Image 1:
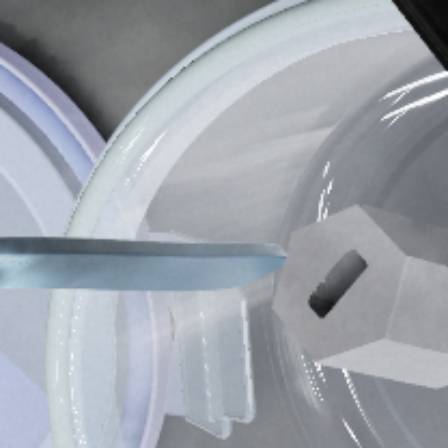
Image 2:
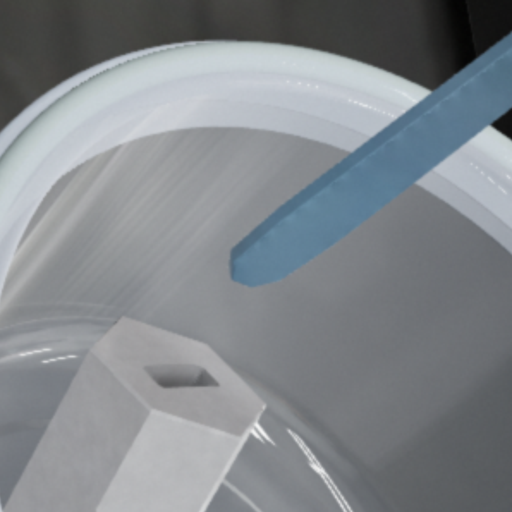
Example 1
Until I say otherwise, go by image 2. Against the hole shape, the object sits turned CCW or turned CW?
CW

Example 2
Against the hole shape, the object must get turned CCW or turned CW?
CCW

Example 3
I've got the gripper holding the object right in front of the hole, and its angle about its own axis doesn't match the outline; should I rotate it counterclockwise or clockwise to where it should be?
Rotate it 16° counterclockwise.

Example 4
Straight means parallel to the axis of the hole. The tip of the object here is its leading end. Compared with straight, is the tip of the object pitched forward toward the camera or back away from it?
The tip is pitched back away from the camera.

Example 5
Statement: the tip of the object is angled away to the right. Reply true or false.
false

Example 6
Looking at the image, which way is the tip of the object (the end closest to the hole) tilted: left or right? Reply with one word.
left

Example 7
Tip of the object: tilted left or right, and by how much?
Left by 19°
